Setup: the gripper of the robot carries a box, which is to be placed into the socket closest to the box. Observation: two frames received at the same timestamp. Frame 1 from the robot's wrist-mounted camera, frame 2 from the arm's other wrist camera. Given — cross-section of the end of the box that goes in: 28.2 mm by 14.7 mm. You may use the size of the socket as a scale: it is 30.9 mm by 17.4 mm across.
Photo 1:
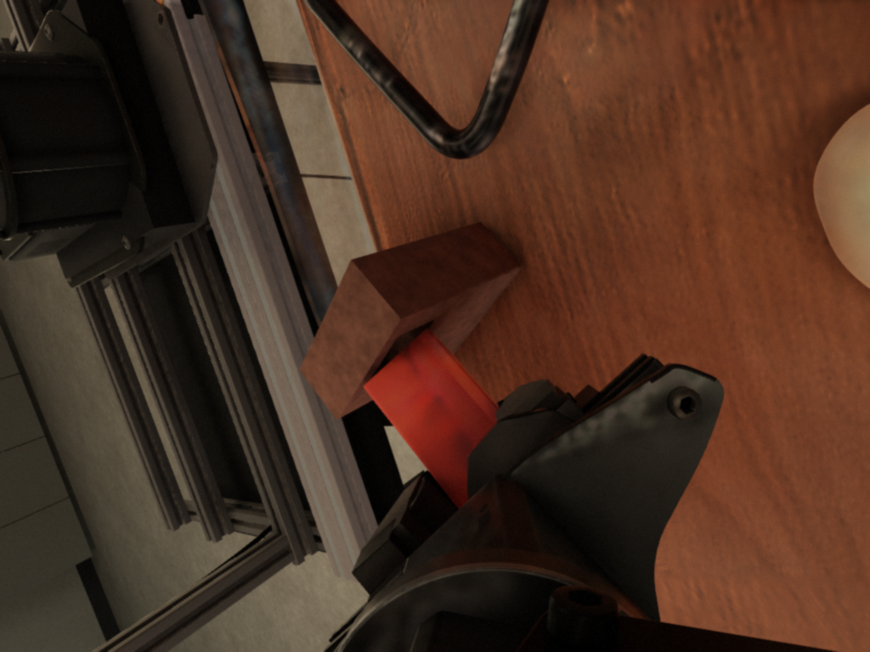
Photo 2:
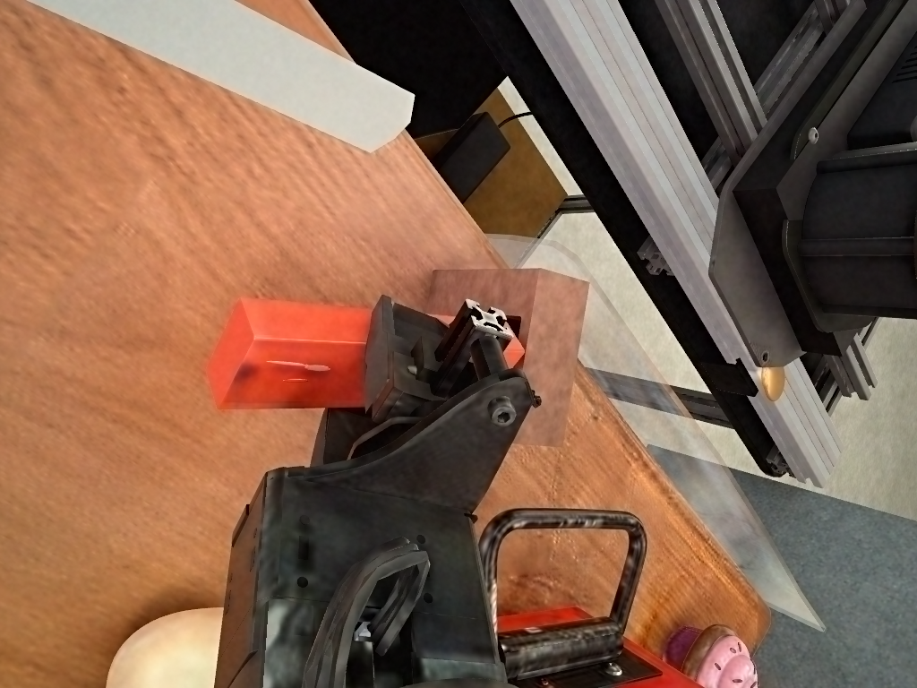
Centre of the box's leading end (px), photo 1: [400, 360]
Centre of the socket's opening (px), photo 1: [398, 355]
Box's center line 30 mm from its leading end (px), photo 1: [456, 431]
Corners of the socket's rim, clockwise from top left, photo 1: [397, 336], [435, 319], [398, 371], [363, 390]
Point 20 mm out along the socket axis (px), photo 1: [436, 401]
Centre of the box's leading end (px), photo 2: [495, 363]
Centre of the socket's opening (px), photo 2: [498, 359]
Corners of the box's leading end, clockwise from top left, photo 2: [507, 320], [528, 351], [483, 406], [465, 374]
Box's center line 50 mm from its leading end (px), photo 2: [372, 358]
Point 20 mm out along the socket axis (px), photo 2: [451, 351]
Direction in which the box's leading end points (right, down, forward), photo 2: [0.75, 0.05, 0.66]
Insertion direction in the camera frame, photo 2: [0.80, 0.15, 0.58]
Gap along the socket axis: 2.6 mm
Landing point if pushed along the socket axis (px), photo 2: [500, 364]
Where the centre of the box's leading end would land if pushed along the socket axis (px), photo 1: [396, 354]
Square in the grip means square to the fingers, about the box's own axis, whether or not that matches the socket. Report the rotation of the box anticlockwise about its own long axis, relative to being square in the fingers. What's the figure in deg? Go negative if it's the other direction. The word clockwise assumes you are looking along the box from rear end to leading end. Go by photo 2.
-5.5
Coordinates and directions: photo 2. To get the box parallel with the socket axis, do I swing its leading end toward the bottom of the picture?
Yes
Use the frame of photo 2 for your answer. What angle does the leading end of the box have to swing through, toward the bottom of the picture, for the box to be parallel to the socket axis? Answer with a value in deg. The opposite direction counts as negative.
+5.0
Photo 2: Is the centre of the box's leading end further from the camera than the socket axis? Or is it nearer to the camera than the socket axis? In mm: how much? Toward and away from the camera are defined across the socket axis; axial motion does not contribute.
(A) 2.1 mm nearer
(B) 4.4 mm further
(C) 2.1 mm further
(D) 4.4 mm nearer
A
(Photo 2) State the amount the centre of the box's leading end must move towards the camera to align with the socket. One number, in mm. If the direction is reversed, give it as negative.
-2.1
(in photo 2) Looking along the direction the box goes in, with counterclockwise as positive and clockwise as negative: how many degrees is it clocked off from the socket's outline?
-41.6°
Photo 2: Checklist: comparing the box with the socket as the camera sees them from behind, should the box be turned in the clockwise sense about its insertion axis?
No
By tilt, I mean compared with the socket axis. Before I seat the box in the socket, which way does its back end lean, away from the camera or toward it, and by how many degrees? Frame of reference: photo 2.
Toward the camera, by 5.8 degrees.
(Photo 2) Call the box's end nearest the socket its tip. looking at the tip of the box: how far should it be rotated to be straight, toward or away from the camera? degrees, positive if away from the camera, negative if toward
-5.8°
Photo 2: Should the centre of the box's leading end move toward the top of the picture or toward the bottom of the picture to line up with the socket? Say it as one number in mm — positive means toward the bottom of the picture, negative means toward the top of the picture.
-1.7
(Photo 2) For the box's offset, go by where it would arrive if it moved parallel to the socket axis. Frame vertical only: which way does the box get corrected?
Toward the top
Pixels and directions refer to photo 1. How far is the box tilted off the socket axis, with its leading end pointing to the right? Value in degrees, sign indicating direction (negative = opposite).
+1.1
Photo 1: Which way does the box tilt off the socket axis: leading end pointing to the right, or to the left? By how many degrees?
Right, 1.1°
